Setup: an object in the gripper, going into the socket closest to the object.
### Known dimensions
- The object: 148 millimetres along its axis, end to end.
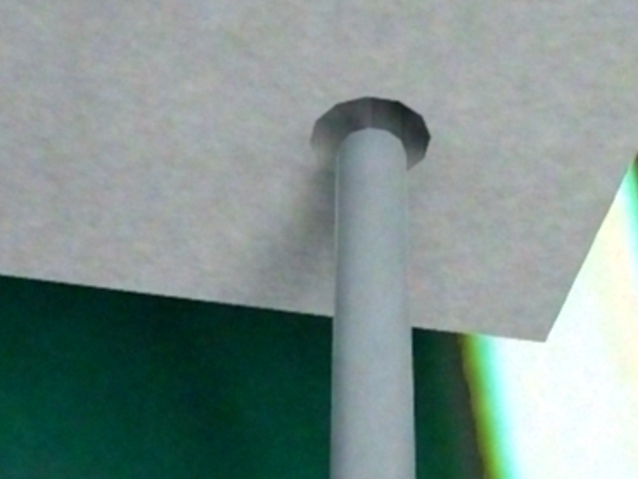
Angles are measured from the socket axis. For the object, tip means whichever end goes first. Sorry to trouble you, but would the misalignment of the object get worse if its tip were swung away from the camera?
Yes
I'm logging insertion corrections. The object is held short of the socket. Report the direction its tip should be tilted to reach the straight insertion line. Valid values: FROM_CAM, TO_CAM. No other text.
TO_CAM
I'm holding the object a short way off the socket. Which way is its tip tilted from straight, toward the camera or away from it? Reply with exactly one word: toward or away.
away
